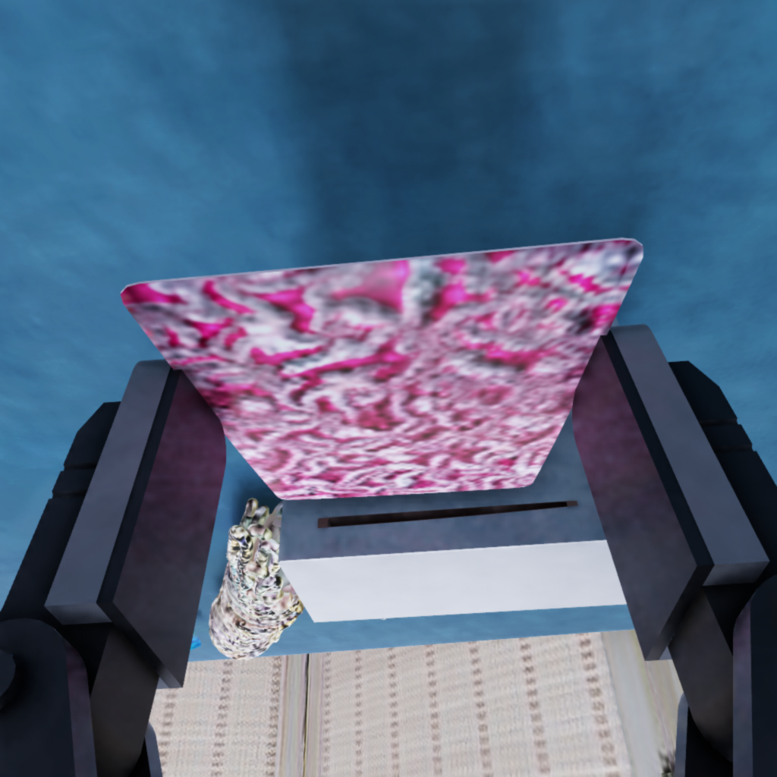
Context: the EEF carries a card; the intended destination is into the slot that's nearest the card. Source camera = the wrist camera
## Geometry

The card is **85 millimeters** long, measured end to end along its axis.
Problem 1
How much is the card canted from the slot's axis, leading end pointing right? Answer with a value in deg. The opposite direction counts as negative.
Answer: -2
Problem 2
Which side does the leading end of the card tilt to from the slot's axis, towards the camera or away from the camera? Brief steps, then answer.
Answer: Leading end at (404, 493)
50 mm back along its center line: (394, 401)
If it were straight, that would be at (382, 348)
The difference has a component of 50.1 px towards the camera
At about 4.93 px/mm, that's 50.1 / 4.93 = 10.2 mm
Its tail end leans asin(10.2 / 50) = 12° that way, so its leading end points away from the camera
Answer: Away
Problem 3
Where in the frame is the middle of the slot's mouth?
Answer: (446, 513)
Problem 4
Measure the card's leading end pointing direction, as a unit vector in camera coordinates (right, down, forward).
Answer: [0.06, 0.43, 0.90]
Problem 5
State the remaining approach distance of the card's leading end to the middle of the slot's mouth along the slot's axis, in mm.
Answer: 12.5 mm
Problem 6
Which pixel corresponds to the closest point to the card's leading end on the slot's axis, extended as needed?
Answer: (445, 488)
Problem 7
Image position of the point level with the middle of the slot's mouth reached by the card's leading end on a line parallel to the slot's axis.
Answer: (408, 518)
